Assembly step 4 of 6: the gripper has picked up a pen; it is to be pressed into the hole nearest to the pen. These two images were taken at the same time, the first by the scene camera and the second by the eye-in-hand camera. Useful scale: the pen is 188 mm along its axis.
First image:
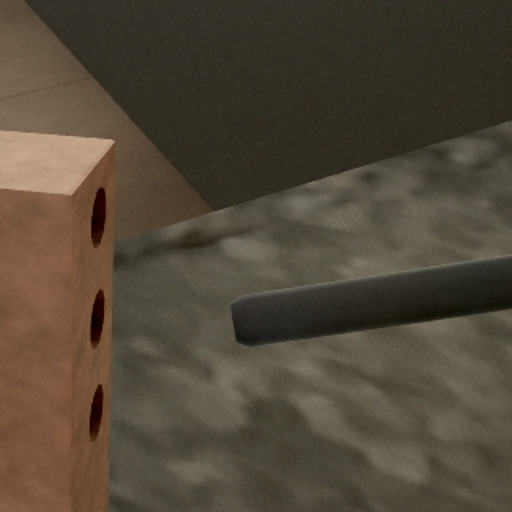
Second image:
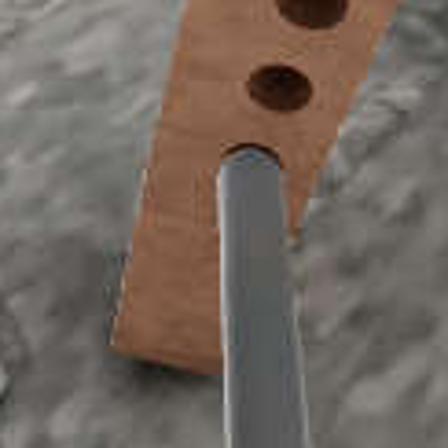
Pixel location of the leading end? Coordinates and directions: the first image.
(233, 323)

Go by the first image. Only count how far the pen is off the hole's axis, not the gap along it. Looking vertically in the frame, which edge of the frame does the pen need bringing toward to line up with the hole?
The bottom edge

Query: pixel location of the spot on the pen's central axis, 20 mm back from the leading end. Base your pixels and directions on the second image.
(256, 264)

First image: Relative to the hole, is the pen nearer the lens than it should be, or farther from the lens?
Nearer

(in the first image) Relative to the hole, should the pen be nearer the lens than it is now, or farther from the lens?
Farther

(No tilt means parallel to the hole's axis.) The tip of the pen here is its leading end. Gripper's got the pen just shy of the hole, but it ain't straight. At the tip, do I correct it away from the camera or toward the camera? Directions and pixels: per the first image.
Away

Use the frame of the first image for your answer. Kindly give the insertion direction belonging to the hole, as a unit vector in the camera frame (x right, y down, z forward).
[-0.97, -0.10, 0.20]

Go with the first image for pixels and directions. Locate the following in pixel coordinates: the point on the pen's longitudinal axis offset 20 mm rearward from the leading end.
(376, 302)

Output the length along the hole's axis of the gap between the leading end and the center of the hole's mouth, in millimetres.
20.0 mm

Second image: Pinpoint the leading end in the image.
(249, 167)

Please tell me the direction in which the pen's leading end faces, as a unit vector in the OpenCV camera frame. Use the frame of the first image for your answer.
[-0.98, 0.16, 0.12]

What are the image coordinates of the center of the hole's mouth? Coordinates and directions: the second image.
(279, 89)

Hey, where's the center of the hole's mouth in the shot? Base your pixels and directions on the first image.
(97, 319)

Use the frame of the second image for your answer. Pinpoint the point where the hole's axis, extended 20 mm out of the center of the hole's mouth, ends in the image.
(252, 181)

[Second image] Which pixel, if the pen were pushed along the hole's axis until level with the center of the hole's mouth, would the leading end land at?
(277, 75)

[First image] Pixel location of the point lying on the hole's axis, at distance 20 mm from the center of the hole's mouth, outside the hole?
(233, 335)

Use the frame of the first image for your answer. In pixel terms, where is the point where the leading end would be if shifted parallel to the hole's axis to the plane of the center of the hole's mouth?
(96, 307)

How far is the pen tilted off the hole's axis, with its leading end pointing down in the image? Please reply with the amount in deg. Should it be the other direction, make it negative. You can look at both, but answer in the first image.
15.1
